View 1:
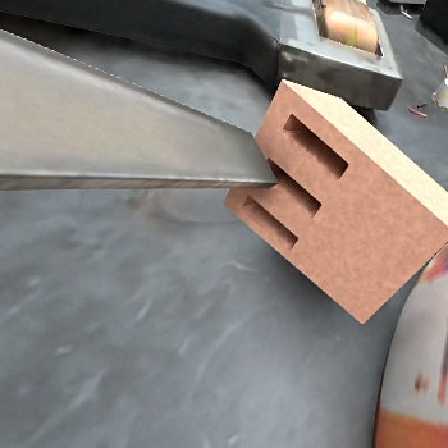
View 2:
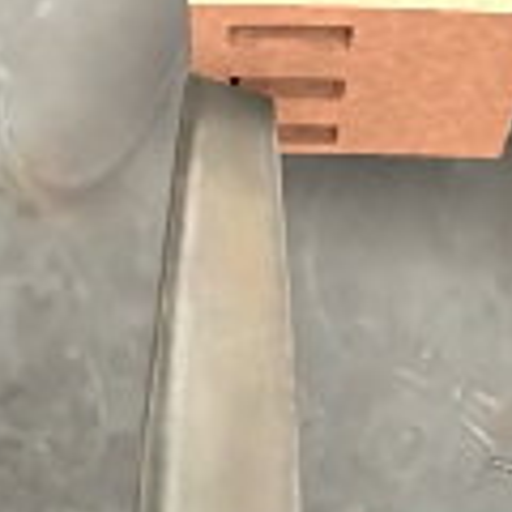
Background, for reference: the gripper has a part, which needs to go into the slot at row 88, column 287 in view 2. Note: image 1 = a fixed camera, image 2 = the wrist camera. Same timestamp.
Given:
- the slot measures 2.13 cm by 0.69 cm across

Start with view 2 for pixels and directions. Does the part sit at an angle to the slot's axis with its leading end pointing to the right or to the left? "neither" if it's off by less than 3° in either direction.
neither
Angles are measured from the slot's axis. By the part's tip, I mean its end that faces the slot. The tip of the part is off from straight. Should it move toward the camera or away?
toward
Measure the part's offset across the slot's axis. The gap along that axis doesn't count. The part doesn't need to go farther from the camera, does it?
Yes, it does.
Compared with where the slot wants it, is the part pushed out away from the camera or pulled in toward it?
Pulled in
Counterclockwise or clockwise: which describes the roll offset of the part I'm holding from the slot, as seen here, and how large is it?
Clockwise, 21°.
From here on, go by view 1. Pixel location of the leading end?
(259, 160)
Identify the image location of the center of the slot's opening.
(290, 189)
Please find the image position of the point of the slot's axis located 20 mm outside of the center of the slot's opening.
(230, 205)
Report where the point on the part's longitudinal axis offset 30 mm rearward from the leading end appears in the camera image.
(142, 136)
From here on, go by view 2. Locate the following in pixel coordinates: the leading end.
(229, 92)
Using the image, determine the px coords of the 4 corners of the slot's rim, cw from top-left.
(229, 77), (346, 78), (343, 100), (229, 99)
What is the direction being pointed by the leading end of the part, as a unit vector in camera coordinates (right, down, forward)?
[0.06, -0.78, 0.62]
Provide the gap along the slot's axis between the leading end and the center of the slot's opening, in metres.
0.003 m
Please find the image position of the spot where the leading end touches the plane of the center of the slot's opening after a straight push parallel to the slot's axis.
(229, 81)
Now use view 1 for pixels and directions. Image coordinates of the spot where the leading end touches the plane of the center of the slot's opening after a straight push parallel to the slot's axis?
(266, 160)
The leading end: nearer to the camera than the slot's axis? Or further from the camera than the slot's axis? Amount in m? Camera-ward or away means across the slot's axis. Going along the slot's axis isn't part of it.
further, 0.005 m
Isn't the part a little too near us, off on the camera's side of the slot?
No
